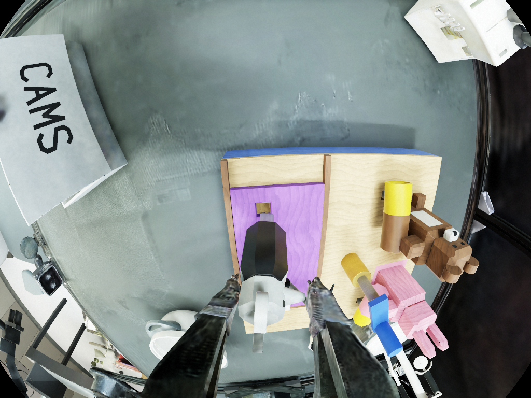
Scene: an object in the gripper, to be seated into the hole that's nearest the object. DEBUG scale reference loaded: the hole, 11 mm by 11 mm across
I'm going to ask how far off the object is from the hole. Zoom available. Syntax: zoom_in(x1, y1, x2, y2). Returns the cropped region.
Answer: zoom_in(210, 180, 310, 280)
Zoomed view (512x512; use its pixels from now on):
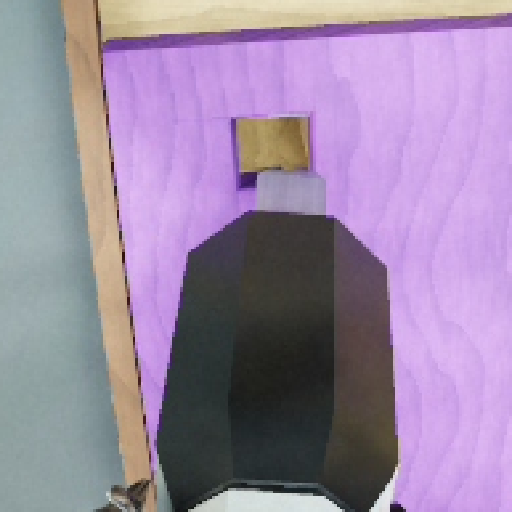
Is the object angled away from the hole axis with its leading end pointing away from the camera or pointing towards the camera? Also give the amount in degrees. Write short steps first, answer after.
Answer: If it were straight, the object would be seen about 26° from end-on
It's seen about 34° from end-on
Its tail end leans 34 - 26 = 8° away from the camera, so its leading end points towards the camera
=> Towards, 8 degrees
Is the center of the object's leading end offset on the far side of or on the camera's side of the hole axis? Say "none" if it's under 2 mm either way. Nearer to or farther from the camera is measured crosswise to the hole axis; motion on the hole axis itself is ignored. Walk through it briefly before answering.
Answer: Leading end at [290, 188], hole at [274, 153]
Gap along the axis ≈ 3.6 mm
Pushed straight in, it lands at [288, 178]
Its miss has a component of 27.2 px away from the camera
Scale that way ≈ 5.93 px/mm
Offset = 27.2 / 5.93 = 4.6 mm
=> Far side
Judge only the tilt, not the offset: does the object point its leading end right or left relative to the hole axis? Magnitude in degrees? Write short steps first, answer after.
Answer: Leading end at [290, 188]
50 mm back along its center line: [276, 434]
If it were straight, that would be at [329, 385]
The difference has a component of 61.0 px left
At about 8.91 px/mm, that's 61.0 / 8.91 = 6.8 mm
Its tail end leans asin(6.8 / 50) = 8° that way, so its leading end points right
=> Right, 8 degrees
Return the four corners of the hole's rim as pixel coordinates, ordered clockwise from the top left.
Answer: [233, 120], [311, 115], [313, 185], [237, 190]
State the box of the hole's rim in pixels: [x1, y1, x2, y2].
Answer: [233, 115, 313, 190]
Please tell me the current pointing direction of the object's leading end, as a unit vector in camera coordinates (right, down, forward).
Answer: [0.04, -0.50, 0.87]
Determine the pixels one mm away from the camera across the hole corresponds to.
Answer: 6.0
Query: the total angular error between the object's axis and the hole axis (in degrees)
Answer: 11 degrees
